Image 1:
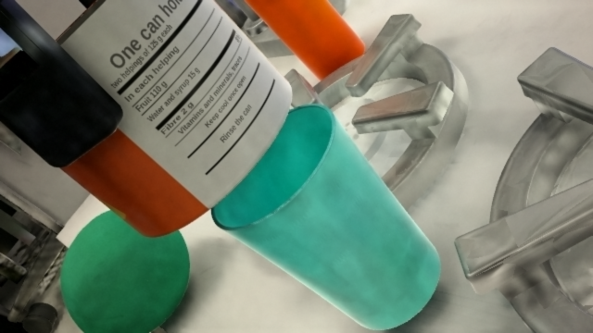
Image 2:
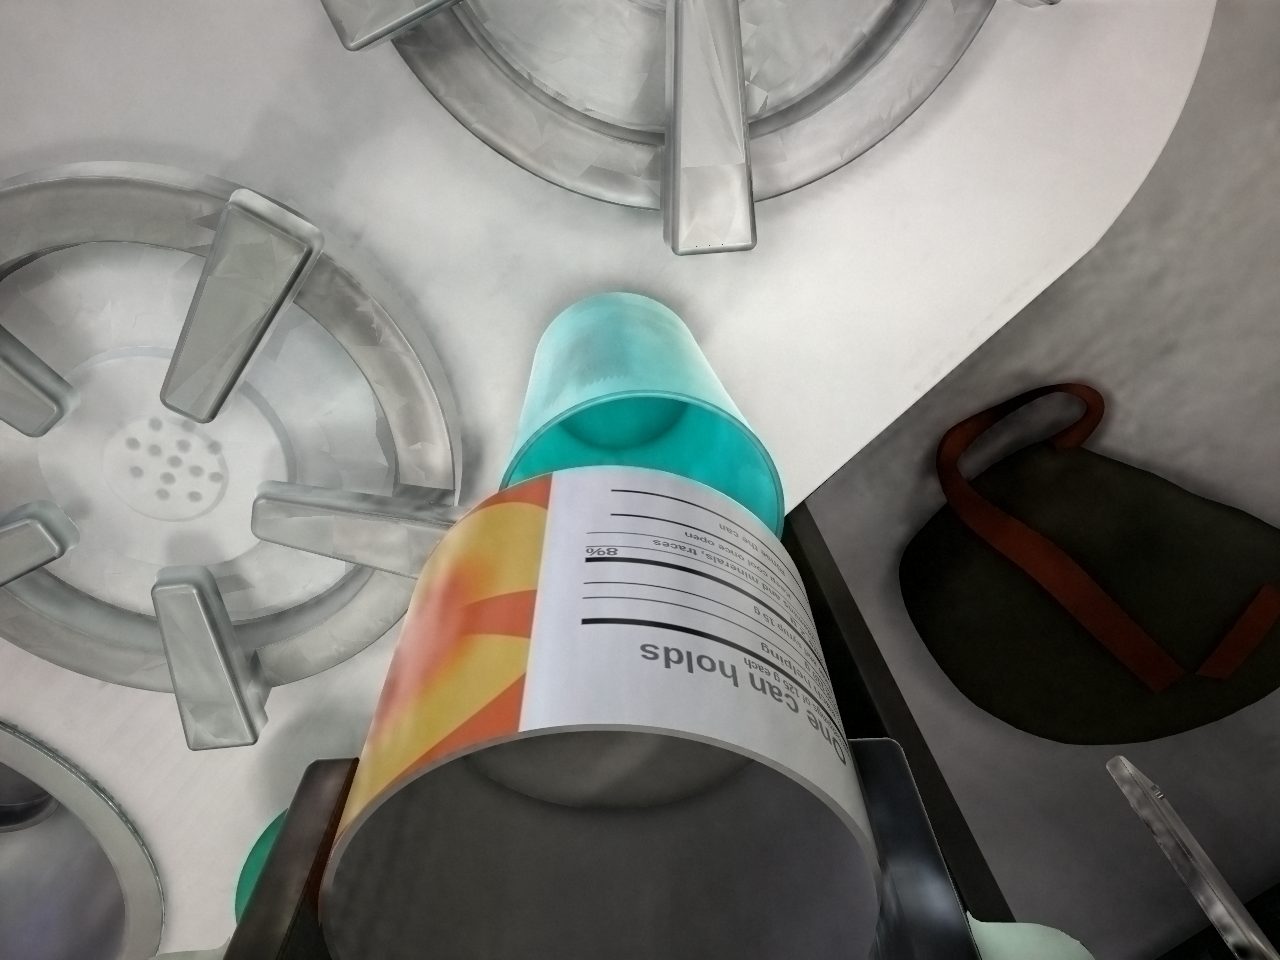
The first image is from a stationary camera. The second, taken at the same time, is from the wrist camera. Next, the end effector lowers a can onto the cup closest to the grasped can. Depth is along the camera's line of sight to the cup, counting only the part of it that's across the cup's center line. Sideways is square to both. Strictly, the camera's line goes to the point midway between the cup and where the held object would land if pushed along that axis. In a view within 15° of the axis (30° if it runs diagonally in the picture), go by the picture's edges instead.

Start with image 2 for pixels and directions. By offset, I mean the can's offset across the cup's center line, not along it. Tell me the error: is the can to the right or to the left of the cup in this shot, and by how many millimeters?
To the left, 7.2 millimeters

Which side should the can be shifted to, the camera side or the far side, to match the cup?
The camera side, 14.2 mm.

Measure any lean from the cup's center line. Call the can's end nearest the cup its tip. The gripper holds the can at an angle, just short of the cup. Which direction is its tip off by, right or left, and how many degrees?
Right, 4 degrees

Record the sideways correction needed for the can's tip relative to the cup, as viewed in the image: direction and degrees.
Left, 4°
